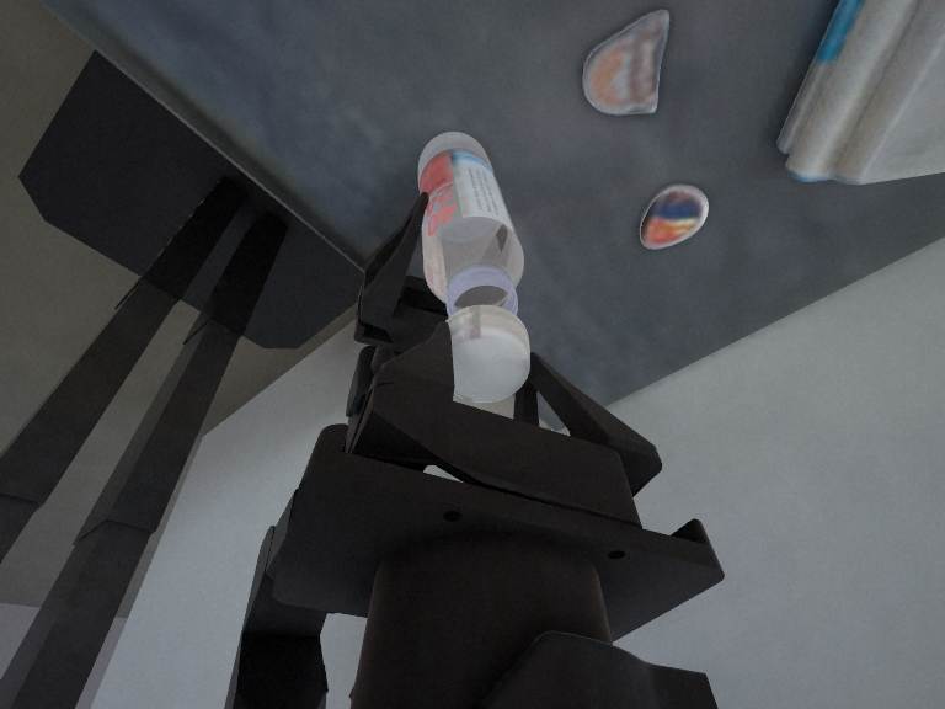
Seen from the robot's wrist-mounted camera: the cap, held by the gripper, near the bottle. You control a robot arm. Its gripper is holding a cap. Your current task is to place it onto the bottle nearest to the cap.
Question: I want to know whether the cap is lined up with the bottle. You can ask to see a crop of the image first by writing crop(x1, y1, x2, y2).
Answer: crop(380, 230, 540, 390)
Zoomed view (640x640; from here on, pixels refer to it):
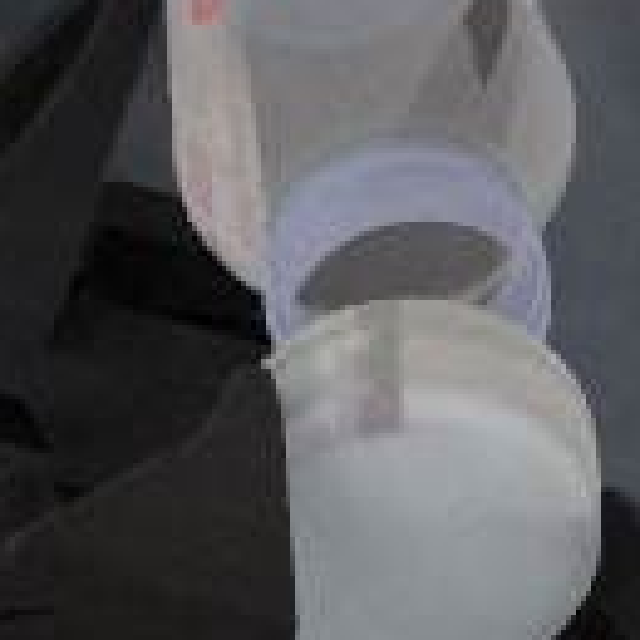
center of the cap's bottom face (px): (411, 451)
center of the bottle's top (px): (414, 329)
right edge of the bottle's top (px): (551, 300)
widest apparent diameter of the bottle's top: 277 px
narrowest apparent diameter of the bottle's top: 215 px
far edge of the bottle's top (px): (434, 429)
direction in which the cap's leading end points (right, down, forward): [0.01, -0.60, 0.80]
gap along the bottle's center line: 22.3 mm
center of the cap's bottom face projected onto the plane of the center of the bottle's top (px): (388, 330)
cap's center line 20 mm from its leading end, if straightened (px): (436, 577)
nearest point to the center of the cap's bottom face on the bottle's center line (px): (440, 449)
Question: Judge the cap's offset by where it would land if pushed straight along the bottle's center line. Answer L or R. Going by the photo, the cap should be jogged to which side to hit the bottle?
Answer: R
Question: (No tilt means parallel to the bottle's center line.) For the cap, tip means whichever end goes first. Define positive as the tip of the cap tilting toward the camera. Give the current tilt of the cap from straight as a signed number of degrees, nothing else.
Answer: -9
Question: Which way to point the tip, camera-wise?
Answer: Toward the camera.
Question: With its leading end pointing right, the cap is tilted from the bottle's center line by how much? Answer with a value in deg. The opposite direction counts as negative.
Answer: +5
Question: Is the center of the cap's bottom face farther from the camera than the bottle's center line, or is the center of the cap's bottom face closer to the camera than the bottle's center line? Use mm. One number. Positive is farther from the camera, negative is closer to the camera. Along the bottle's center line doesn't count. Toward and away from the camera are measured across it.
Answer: -0.7
